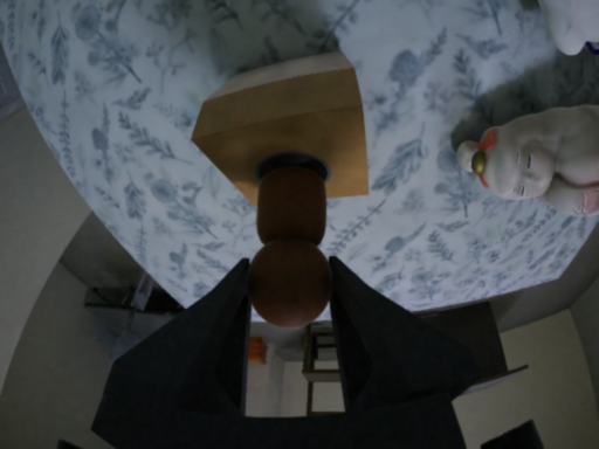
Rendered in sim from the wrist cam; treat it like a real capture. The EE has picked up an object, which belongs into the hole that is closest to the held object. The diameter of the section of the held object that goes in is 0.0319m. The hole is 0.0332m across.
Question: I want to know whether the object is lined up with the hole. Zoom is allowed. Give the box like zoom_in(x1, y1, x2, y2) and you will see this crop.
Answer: zoom_in(200, 110, 450, 360)
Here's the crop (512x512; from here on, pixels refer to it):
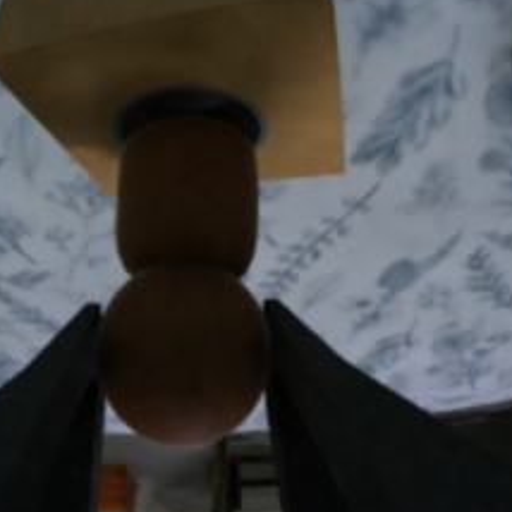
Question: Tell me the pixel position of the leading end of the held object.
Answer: (189, 148)
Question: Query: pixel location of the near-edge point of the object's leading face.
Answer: (190, 112)
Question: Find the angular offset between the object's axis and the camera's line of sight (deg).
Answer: 60
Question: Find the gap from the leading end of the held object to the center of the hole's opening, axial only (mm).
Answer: 3
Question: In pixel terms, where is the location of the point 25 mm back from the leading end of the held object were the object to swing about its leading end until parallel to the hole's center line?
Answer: (185, 249)
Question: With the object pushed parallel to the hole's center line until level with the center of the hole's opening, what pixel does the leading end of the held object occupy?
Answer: (189, 136)
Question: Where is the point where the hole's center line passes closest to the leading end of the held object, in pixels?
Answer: (189, 144)
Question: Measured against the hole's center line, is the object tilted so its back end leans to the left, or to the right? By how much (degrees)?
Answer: 0°
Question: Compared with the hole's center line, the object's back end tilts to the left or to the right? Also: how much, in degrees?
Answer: 0°
